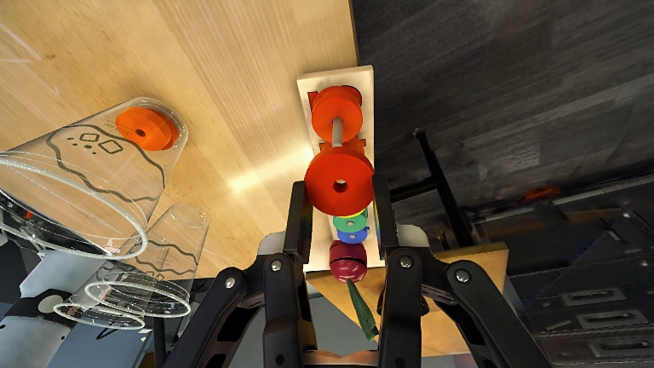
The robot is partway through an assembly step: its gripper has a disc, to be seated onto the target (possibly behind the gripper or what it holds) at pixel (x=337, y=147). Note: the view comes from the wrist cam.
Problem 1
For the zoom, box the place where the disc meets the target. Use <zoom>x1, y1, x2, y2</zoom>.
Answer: <zoom>260, 100, 380, 220</zoom>
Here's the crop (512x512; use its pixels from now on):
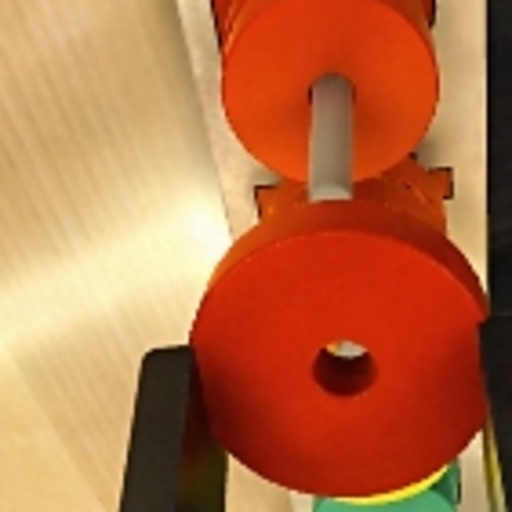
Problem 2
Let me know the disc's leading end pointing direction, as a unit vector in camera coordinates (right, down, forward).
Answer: [0.09, -0.49, 0.87]
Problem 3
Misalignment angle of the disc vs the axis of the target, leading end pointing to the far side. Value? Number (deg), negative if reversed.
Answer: 15.2
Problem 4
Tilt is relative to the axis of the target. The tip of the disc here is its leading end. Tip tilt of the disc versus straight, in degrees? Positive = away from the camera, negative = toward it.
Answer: +15.2°
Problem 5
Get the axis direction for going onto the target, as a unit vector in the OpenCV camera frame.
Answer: [0.05, -0.70, 0.71]
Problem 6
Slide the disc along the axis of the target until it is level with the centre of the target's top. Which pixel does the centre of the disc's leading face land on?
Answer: (344, 204)
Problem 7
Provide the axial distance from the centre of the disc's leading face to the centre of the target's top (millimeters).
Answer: 28 mm
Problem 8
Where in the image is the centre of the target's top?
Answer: (330, 204)
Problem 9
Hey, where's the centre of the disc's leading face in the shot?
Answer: (343, 334)
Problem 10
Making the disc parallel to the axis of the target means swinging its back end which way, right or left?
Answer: right
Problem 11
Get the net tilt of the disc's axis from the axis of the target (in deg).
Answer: 15.4°
